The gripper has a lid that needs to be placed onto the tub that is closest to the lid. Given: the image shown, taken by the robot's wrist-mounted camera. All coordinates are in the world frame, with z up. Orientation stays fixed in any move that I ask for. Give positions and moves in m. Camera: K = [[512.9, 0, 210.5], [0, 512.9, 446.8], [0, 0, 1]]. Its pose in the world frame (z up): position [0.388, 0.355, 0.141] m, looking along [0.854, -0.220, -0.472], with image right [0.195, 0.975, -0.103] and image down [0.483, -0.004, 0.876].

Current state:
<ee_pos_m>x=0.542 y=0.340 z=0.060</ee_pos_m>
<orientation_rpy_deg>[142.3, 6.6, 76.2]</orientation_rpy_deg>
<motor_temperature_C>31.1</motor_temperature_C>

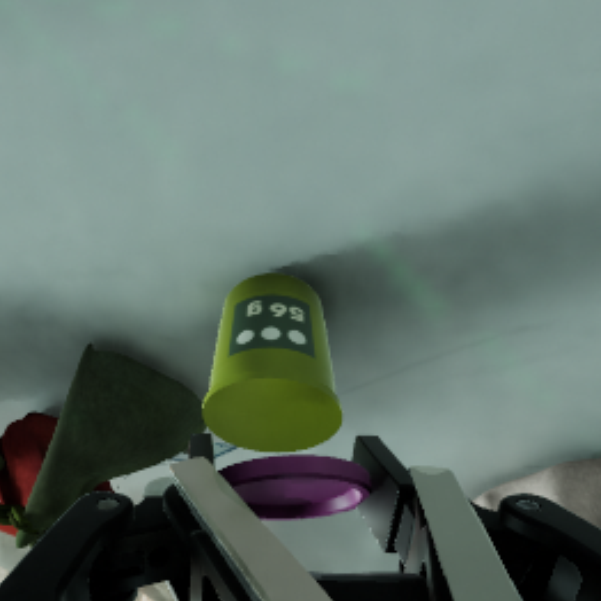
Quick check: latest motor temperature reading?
31.1 C
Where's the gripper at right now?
x=0.542 y=0.340 z=0.060
